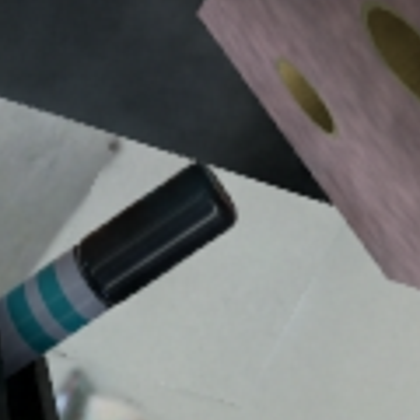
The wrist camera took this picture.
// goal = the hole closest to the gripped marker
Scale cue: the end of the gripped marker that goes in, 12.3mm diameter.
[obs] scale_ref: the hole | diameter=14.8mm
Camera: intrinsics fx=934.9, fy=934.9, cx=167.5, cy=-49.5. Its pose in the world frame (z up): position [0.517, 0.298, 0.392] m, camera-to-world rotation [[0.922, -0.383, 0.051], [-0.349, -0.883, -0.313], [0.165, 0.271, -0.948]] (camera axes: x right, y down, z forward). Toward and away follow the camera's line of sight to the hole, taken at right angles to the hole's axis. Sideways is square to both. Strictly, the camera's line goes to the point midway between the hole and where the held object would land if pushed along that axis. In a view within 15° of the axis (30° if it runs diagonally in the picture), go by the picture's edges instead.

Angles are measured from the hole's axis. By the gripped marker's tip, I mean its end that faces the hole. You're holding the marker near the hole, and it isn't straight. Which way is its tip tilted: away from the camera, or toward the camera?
toward
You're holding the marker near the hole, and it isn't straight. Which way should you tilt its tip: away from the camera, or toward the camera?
away
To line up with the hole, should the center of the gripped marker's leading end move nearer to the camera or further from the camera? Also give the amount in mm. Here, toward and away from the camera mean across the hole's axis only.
Hard to tell from this view: somewhere between 1.0 mm nearer and 10.0 mm further. I'd look again from closer, or from another side.
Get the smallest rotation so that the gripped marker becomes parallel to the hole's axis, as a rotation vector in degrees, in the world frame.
[-3, 14, -6]
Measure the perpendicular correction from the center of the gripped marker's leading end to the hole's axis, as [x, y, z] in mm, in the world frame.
[-1.2, 1.3, -4.5]
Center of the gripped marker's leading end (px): (220, 188)
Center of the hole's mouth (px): (306, 97)
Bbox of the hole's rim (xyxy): [280, 62, 334, 132]
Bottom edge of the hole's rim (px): (332, 132)
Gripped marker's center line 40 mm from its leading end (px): (27, 321)
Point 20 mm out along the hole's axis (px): (215, 165)
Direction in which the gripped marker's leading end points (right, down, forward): [0.82, -0.58, -0.06]
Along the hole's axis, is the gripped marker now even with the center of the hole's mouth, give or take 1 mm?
No
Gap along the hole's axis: 22.0 mm
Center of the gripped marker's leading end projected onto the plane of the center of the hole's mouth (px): (322, 112)
